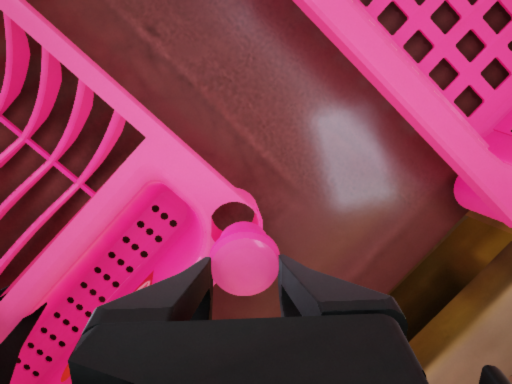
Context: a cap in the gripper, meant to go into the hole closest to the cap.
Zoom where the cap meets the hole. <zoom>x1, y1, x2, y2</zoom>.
<zoom>200, 160, 330, 290</zoom>
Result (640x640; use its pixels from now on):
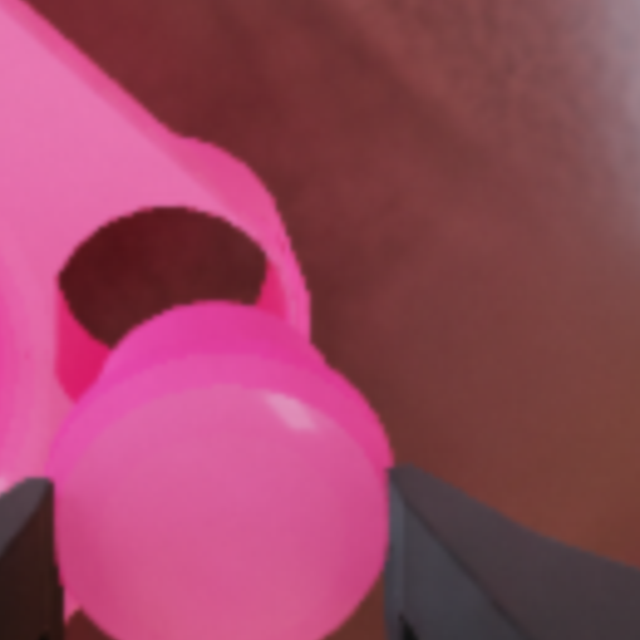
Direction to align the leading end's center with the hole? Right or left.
Left
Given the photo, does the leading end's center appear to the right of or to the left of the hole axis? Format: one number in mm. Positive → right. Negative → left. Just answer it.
3.5
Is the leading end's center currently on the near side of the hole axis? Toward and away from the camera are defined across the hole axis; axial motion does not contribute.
No
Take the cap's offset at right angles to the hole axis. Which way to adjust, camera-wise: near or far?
Near.
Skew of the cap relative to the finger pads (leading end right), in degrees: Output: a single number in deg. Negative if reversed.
-1
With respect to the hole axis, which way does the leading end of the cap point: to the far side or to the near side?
Near side
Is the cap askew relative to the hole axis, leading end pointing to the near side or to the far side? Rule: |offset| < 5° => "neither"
Near side
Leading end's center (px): (214, 411)
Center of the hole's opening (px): (167, 326)
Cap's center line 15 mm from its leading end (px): (220, 499)
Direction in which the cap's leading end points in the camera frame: [-0.06, -0.38, 0.92]
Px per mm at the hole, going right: 10.3
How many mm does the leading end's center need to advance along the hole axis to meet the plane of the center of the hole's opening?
Unclear when looking along the axis: about 1 to 22 mm. A look from the side would settle it.
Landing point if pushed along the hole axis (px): (208, 366)
